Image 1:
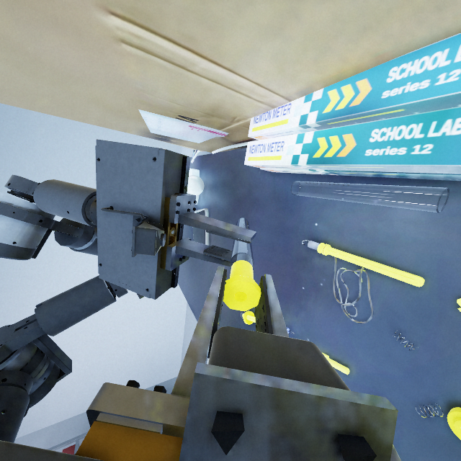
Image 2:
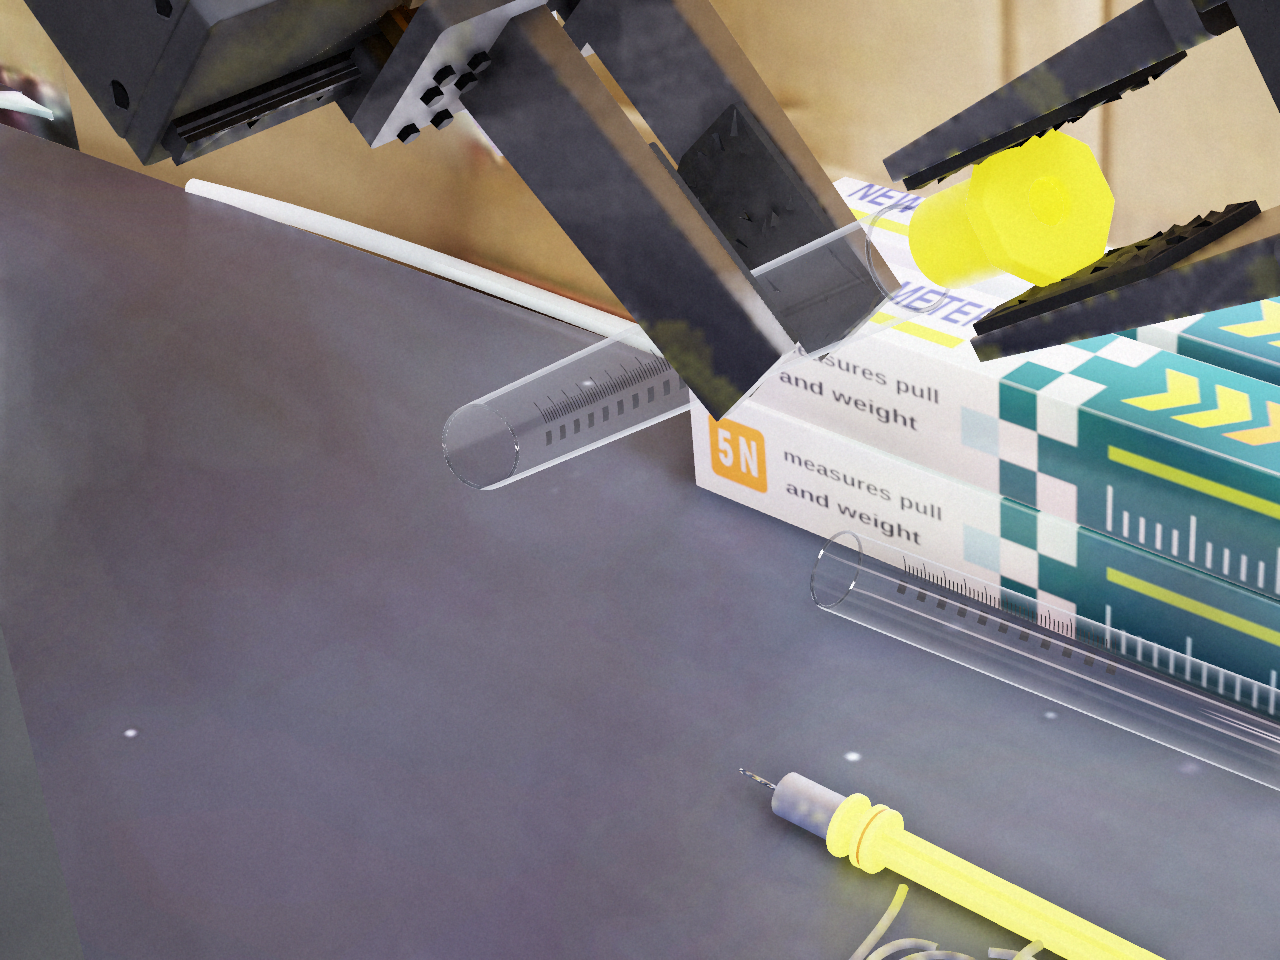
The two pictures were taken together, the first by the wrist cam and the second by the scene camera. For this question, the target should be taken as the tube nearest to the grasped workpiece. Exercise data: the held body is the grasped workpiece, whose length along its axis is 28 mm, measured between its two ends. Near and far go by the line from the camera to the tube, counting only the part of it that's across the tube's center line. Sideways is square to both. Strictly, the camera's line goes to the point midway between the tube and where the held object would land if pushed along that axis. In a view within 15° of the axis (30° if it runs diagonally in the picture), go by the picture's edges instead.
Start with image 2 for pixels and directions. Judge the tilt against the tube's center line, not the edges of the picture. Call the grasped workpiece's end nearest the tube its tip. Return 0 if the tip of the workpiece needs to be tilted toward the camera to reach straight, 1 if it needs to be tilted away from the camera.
0
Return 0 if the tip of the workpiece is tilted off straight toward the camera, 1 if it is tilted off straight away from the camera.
1
